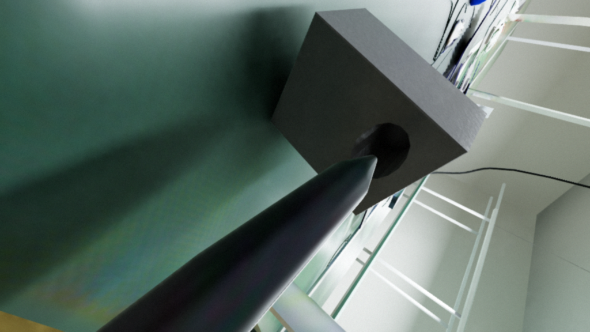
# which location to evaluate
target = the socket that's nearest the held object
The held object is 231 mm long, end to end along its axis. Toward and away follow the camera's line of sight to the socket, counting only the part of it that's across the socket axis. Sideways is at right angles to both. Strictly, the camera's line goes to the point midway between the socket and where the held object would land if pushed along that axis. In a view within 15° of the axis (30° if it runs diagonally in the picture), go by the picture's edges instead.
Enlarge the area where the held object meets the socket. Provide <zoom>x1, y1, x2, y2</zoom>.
<zoom>230, 12, 550, 332</zoom>
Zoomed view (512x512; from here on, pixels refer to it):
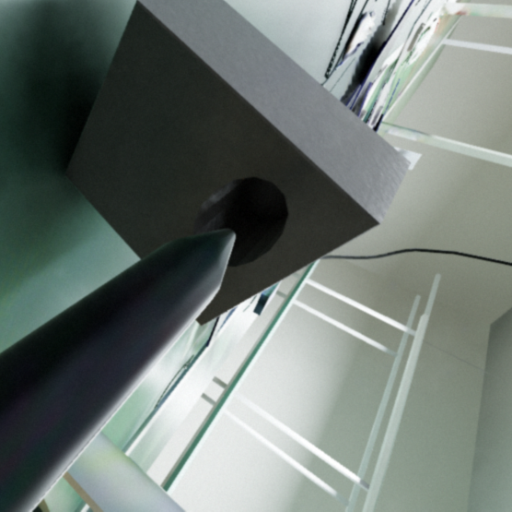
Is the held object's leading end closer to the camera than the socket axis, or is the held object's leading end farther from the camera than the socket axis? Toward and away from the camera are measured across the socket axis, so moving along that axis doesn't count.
Closer
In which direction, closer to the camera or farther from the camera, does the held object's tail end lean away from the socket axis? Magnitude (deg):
Farther, 11°
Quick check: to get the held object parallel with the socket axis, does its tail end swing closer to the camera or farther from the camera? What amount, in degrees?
Closer, 11°
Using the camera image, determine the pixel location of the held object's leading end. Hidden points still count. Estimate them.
[226, 237]
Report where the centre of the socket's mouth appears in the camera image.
[235, 225]
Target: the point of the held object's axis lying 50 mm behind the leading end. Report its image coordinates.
[103, 346]
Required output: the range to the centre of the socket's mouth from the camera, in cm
12.6 cm
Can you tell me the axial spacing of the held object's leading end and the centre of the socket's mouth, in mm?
13.1 mm
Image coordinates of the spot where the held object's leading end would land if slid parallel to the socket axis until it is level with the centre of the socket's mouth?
[245, 219]
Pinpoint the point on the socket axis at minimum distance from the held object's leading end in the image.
[216, 243]
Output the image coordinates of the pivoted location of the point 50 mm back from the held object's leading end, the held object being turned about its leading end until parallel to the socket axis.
[118, 339]
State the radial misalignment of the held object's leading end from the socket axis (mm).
4.6 mm
